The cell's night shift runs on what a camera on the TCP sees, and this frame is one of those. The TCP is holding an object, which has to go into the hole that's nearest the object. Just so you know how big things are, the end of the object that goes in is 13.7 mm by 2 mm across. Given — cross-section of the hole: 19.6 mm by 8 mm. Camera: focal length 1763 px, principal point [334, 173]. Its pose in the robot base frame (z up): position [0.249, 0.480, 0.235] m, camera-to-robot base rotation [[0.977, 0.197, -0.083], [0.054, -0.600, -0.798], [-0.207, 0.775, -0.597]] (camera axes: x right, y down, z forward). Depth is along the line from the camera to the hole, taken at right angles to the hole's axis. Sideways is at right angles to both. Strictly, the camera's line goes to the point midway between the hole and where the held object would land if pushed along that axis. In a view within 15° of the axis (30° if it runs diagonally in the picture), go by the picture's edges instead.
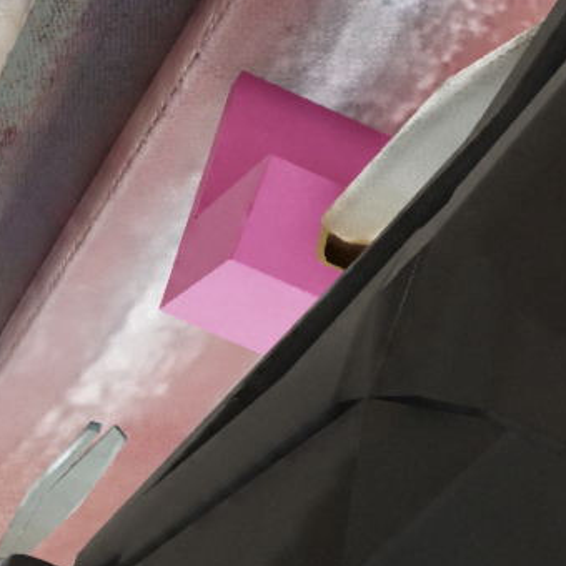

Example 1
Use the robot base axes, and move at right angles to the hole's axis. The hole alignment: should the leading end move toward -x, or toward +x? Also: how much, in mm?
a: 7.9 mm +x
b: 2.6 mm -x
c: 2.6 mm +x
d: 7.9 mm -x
a
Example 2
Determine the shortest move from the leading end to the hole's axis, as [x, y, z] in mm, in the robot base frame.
[7.9, -3.0, 0.4]
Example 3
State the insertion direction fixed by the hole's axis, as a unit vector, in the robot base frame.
[-0.33, -0.89, -0.32]
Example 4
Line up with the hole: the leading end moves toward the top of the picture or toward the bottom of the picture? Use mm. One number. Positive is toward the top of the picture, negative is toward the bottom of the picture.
-6.8
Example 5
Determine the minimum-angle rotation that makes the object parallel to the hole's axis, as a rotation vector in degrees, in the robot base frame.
[1, 0, -1]
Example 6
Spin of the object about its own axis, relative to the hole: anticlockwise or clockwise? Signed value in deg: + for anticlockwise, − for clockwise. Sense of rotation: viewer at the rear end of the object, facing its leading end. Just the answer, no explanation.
0
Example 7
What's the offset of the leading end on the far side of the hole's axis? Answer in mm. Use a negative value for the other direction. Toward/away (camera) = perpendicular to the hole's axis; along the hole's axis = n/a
-5.0
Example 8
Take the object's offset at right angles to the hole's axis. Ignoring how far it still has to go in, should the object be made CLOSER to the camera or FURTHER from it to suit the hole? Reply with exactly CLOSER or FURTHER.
FURTHER
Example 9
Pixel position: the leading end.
[340, 233]
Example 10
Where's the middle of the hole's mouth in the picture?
[386, 260]
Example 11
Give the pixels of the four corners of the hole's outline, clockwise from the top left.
[337, 210], [453, 262], [436, 310], [319, 258]
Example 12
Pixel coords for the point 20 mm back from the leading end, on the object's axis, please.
[384, 203]
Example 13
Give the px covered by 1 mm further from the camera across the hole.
6.2
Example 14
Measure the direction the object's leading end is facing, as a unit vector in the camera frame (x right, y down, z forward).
[-0.30, 0.24, 0.92]
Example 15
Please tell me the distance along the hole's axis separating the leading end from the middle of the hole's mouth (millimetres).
1.8
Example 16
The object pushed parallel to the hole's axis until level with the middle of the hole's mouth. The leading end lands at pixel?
[337, 236]
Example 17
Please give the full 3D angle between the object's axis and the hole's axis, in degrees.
1
